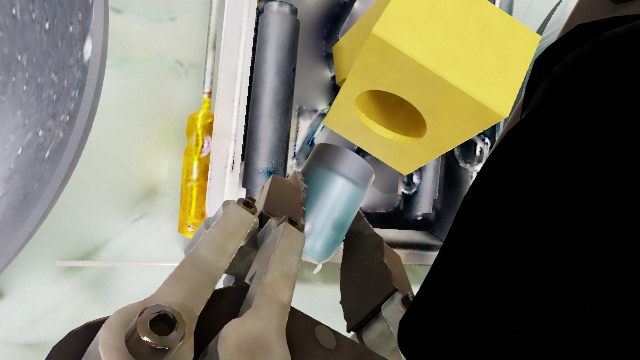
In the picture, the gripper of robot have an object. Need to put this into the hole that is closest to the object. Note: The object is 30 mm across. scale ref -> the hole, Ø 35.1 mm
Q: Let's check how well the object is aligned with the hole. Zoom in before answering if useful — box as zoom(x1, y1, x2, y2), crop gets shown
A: zoom(200, 20, 470, 290)
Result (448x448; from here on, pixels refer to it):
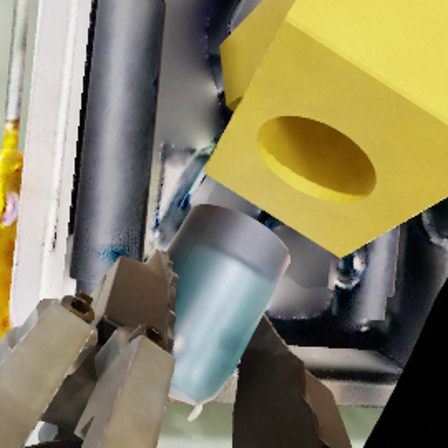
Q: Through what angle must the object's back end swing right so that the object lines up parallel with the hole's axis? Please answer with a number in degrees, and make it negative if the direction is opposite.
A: -1
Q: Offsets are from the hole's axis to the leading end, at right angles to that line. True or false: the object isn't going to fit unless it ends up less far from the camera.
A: True
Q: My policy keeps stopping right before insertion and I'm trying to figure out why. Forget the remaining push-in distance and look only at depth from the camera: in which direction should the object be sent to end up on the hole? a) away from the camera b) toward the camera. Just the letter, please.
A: b
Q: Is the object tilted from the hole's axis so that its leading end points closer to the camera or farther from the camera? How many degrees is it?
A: Closer, 1 deg
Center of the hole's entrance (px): (314, 162)
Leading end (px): (240, 235)
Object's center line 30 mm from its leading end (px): (186, 332)
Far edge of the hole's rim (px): (297, 189)
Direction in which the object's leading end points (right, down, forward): [0.47, -0.83, 0.29]
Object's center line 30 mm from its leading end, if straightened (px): (185, 331)
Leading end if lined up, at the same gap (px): (269, 243)
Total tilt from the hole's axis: 2 deg
